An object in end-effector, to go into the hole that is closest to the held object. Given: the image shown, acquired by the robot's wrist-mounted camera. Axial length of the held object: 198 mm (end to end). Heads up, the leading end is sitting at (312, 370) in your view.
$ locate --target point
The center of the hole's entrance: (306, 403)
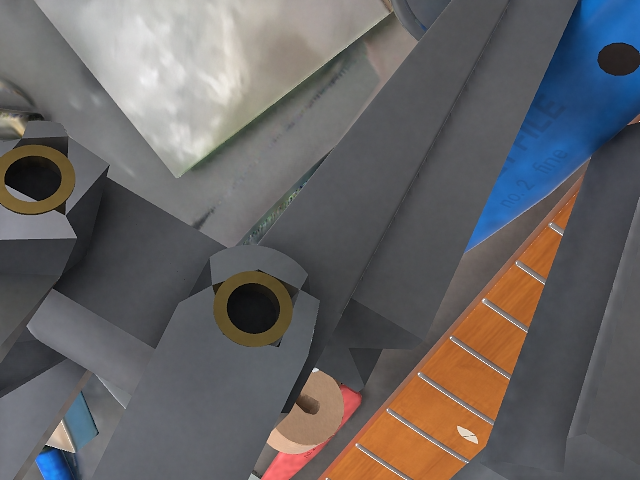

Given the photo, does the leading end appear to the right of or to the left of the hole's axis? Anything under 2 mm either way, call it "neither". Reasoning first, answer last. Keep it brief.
Leading end at (312, 370), hole at (306, 403)
Gap along the axis ≈ 32.1 mm
Pushed straight in, it lands at (291, 390)
Its miss has a component of 15.4 px to the left
Scale that way ≈ 2.3 px/mm
Offset = 15.4 / 2.3 = 6.7 mm
Answer: Left
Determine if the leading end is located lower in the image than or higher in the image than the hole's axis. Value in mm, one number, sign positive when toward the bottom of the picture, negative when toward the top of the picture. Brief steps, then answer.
Leading end at (312, 370), hole at (306, 403)
Gap along the axis ≈ 32.1 mm
Pushed straight in, it lands at (291, 390)
Its miss has a component of 12.6 px toward the top of the picture
Scale that way ≈ 2.37 px/mm
Offset = 12.6 / 2.37 = 5.3 mm
Answer: -5.3
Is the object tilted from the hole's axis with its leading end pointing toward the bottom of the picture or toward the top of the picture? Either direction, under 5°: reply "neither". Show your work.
Leading end at (312, 370)
50 mm back along its center line: (347, 333)
If it were straight, that would be at (357, 328)
The difference has a component of 5.6 px toward the bottom of the picture
At about 3.05 px/mm, that's 5.6 / 3.05 = 1.8 mm
Its rear end leans asin(1.8 / 50) = 2° that way, so its leading end points toward the top of the picture
Answer: neither
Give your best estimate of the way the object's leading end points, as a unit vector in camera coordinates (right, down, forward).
[-0.23, 0.41, 0.88]
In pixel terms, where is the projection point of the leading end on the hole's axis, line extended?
(329, 385)
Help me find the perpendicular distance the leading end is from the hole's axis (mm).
8.5
